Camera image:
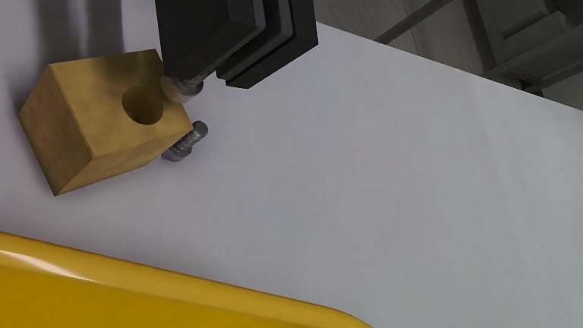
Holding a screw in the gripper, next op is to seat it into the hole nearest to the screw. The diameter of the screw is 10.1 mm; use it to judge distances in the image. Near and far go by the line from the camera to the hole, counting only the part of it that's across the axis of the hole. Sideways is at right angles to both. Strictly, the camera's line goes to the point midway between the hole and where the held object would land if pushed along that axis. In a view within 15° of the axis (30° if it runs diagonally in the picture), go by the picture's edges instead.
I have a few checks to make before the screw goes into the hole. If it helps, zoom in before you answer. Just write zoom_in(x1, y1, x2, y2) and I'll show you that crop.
zoom_in(110, 20, 240, 150)
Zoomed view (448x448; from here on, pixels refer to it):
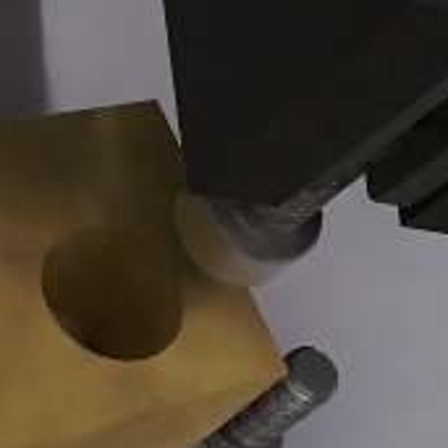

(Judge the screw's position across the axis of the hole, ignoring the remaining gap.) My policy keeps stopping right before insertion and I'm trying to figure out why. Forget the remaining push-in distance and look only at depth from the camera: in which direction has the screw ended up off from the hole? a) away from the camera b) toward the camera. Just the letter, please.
a

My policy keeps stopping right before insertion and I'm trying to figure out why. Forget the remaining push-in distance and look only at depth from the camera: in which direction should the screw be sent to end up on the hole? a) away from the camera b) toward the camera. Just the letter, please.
b

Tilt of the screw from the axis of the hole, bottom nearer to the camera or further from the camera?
Further

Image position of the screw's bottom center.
(230, 230)

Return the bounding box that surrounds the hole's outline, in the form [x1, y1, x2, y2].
[40, 225, 183, 360]

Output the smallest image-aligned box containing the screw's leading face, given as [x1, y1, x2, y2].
[170, 171, 287, 289]

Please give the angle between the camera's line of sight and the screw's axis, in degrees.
36

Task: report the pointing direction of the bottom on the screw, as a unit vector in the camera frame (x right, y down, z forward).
[-0.63, 0.27, 0.73]

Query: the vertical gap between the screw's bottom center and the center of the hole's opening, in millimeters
9

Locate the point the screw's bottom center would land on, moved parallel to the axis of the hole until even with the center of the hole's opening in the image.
(177, 280)

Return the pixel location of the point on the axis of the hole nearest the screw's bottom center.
(165, 242)
